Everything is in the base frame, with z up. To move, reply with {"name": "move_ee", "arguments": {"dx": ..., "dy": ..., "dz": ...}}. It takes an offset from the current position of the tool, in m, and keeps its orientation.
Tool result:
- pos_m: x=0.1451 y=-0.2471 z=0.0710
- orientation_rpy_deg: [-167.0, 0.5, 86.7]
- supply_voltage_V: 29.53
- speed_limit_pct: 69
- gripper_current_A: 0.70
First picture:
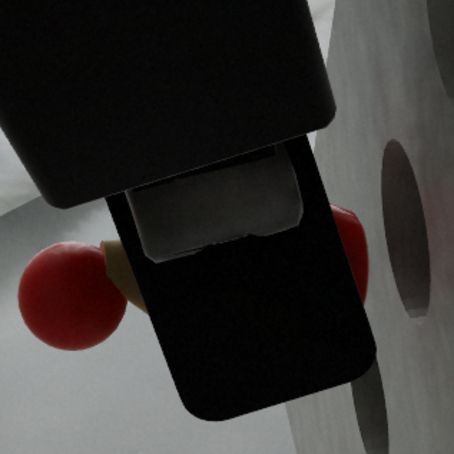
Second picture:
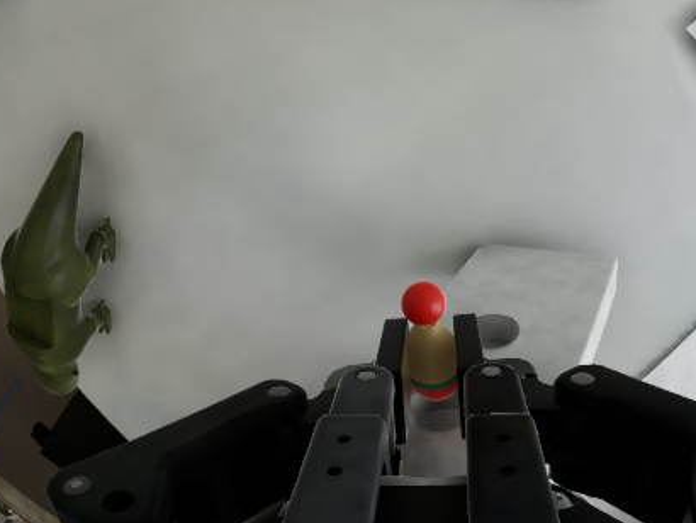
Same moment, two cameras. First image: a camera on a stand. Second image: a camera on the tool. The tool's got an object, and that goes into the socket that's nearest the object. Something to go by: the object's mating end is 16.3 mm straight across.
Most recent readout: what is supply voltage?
29.53 V
